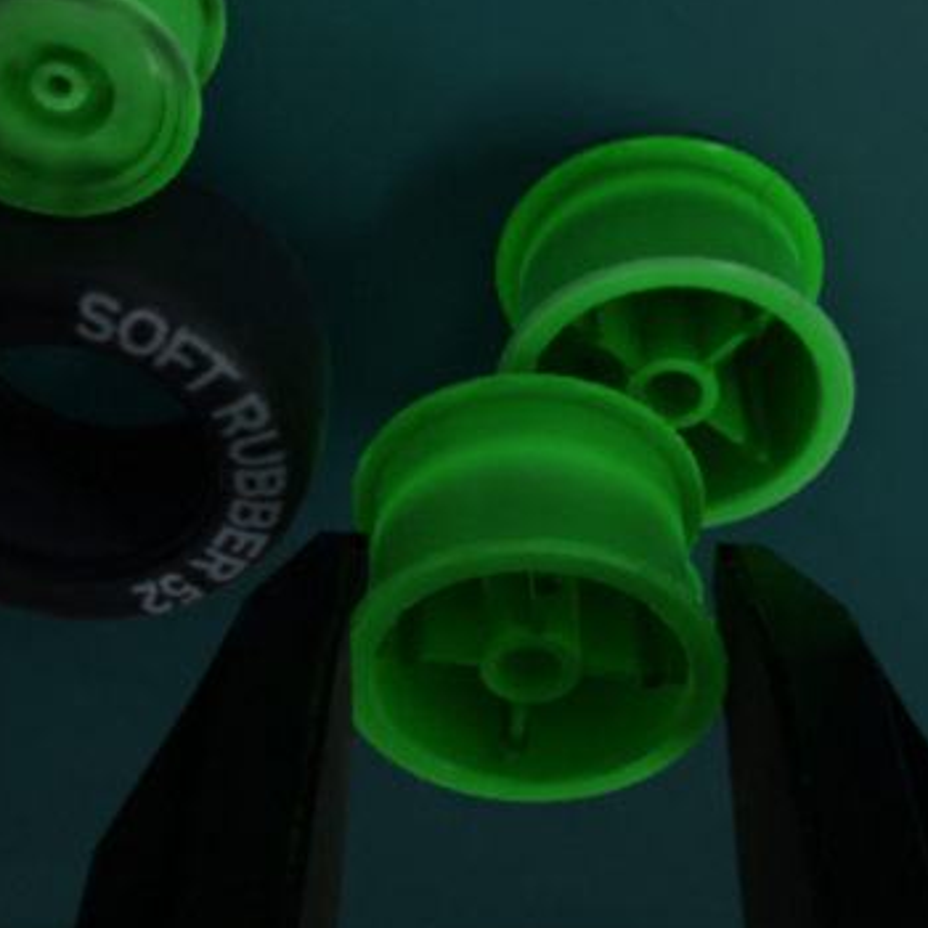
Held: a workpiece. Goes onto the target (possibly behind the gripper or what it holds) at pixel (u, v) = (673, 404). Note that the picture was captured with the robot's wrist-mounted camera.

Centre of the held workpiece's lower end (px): (527, 500)
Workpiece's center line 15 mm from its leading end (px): (529, 629)
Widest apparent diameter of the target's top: 364 px
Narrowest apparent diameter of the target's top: 272 px
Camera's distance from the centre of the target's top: 16.9 cm
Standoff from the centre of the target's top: 2.2 mm
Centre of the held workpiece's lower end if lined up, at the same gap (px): (675, 420)
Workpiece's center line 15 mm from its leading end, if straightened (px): (528, 625)
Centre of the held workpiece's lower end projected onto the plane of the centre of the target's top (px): (527, 484)
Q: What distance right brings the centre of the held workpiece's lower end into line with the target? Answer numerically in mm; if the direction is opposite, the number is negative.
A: 14.4
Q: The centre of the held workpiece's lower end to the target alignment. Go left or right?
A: Right
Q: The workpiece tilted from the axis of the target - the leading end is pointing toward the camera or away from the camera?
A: Toward
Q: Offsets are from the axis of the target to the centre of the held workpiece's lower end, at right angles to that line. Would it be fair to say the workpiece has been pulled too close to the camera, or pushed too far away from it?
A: pushed
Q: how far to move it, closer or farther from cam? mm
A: closer, 9.5 mm
